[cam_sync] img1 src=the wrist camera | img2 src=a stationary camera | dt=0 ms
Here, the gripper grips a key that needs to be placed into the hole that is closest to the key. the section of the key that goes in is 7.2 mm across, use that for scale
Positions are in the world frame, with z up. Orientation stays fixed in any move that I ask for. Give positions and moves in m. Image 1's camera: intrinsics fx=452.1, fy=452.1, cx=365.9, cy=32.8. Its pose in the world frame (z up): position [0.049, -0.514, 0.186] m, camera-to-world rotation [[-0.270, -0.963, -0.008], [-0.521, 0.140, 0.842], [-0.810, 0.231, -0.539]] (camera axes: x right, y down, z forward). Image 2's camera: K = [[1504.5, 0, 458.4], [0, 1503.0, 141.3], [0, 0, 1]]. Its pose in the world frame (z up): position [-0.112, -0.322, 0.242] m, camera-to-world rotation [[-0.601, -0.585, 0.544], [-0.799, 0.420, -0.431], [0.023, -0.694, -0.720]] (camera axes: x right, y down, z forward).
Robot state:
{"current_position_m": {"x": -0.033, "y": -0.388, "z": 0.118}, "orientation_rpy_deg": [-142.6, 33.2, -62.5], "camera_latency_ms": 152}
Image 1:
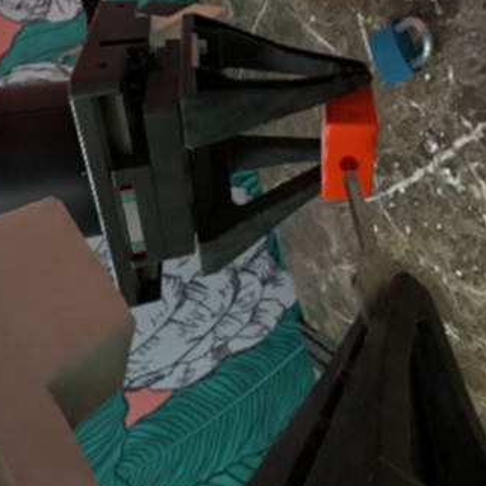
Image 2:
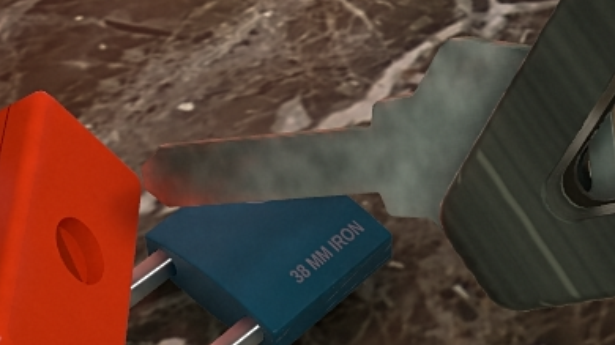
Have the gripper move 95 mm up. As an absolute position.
{"x": -0.033, "y": -0.388, "z": 0.213}
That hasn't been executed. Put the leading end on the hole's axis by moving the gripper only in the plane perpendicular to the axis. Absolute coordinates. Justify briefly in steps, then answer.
Now at {"x": -0.033, "y": -0.388, "z": 0.118}
Move by {"x": -0.005, "y": 0.003, "z": -0.001}
x: -0.033 - 0.005 = -0.038
y: -0.388 + 0.003 = -0.385
z: 0.118 - 0.001 = 0.117
Final answer: {"x": -0.038, "y": -0.385, "z": 0.117}
